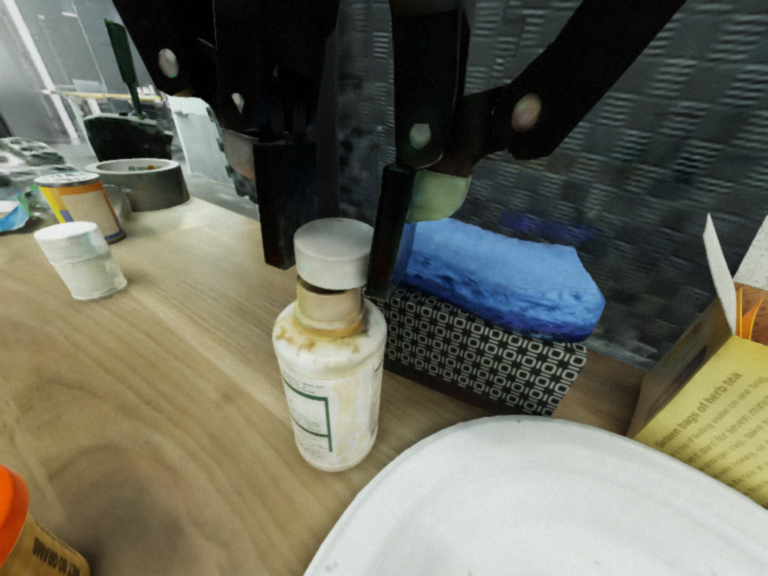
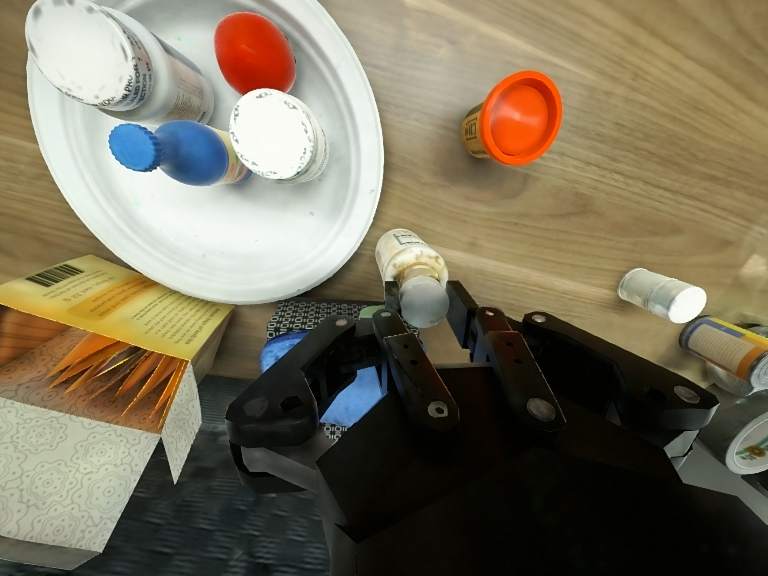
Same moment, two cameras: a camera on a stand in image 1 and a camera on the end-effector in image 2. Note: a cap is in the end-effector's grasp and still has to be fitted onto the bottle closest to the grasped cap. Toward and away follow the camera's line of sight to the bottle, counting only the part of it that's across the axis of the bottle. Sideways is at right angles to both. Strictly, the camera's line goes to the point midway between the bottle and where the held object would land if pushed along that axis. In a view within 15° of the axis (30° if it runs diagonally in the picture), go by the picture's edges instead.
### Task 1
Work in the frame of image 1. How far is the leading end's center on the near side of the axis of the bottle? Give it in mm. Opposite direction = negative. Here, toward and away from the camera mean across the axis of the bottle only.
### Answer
-1.2

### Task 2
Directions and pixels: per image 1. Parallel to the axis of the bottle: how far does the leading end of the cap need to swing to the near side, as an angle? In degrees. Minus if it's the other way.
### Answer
5

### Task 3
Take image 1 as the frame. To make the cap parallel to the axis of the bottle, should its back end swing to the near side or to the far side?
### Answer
far side

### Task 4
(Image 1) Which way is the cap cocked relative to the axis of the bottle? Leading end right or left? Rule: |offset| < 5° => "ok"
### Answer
ok
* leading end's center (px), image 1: (339, 264)
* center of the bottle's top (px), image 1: (328, 278)
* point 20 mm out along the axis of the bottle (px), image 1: (325, 221)
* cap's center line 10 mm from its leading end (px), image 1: (338, 238)
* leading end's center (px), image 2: (421, 298)
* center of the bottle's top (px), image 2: (424, 291)
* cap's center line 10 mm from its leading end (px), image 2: (424, 305)
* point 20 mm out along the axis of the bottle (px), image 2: (433, 305)
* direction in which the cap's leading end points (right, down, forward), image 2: [-0.06, -0.30, 0.95]
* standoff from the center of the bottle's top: 4.3 mm
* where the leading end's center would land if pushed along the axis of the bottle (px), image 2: (419, 296)
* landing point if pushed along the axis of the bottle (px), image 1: (339, 275)
